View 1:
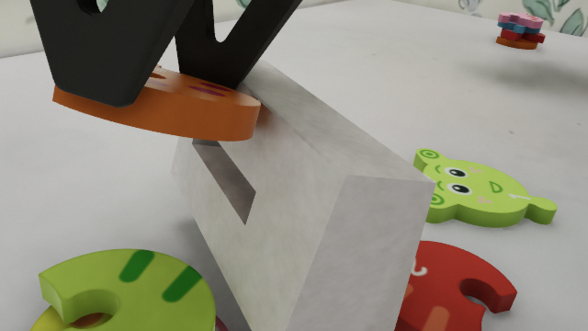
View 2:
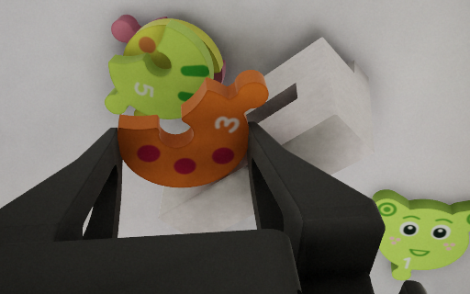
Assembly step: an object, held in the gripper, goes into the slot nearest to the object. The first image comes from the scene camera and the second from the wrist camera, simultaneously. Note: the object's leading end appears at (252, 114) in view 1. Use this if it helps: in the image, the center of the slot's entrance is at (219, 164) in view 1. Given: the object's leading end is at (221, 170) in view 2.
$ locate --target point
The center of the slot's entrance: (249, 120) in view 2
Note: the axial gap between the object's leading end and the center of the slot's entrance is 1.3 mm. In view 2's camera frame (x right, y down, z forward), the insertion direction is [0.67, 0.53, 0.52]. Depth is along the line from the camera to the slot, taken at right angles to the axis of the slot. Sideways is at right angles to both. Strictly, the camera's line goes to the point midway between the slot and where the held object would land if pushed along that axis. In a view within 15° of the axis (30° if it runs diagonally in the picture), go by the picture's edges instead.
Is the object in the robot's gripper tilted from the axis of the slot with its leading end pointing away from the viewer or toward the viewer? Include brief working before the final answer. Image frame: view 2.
If it were straight, the object would be seen about 58° from end-on
It's seen about 53° from end-on
Its rear end leans 58 - 53 = 5° toward the viewer, so its leading end points away from the viewer
Answer: Away
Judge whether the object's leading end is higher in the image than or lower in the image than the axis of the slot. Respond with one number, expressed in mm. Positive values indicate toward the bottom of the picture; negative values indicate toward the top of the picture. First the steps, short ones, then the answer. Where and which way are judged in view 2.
Leading end at (221, 170), slot at (249, 120)
Gap along the axis ≈ 1.3 mm
Pushed straight in, it lands at (223, 172)
Its miss has a component of 56.2 px toward the bottom of the picture
Scale that way ≈ 2.39 px/mm
Offset = 56.2 / 2.39 = 23.5 mm
Answer: 23.5
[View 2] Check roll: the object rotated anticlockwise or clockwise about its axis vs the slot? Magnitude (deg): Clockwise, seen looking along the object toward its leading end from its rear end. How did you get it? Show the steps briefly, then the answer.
Across its leading end, its midline runs from (204, 180) to (238, 160)
Matched to the slot, that would run from (204, 177) to (238, 163)
So it's rolled about 9° anticlockwise
Answer: Anticlockwise, 9°
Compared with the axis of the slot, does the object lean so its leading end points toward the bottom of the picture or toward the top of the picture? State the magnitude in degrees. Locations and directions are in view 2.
Down, 6°
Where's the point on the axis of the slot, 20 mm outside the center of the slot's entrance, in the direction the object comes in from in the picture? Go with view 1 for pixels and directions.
(151, 158)
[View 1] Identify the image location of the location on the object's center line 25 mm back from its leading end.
(153, 92)
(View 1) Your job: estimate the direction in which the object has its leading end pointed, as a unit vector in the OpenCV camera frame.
[0.89, 0.16, 0.43]
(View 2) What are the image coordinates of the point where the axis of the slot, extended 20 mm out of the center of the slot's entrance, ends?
(217, 92)
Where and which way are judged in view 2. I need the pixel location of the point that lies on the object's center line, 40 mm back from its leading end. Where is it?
(157, 109)
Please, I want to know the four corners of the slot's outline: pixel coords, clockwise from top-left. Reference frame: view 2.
(207, 139), (296, 82), (297, 98), (206, 155)
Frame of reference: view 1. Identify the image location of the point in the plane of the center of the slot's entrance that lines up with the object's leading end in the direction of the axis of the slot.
(256, 115)
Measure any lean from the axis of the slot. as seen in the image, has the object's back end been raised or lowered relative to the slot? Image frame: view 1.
it's been raised.
